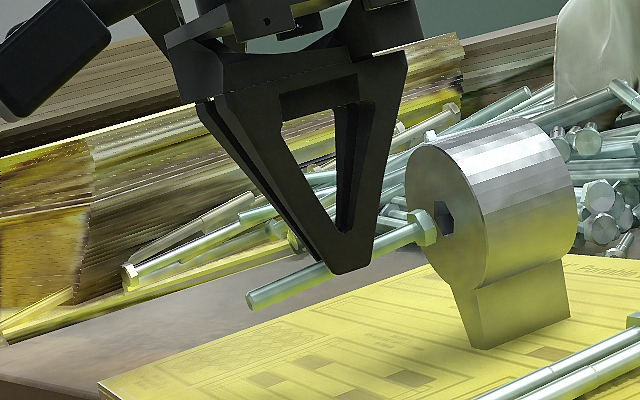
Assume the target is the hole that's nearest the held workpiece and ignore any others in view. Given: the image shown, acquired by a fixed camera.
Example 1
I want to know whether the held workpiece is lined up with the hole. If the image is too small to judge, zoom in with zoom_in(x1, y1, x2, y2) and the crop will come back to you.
zoom_in(290, 140, 470, 320)
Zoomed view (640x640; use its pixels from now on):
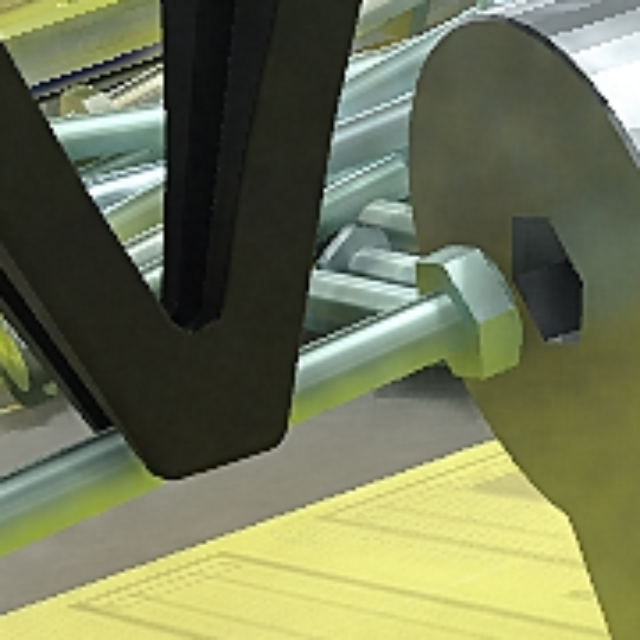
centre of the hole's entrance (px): (546, 280)
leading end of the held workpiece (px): (491, 301)
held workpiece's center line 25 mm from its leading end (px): (286, 390)
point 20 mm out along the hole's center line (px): (384, 336)
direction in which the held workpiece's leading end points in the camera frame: [0.88, -0.37, 0.30]
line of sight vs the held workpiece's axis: 68°
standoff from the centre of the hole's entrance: 7 mm
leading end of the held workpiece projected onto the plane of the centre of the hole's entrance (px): (544, 283)
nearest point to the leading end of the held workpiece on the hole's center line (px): (493, 298)
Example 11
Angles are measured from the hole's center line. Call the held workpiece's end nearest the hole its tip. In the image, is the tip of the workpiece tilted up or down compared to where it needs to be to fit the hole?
up
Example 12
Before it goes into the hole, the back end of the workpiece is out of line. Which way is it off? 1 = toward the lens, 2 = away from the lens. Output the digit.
2
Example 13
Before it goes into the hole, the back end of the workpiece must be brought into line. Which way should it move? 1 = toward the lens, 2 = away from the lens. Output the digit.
1
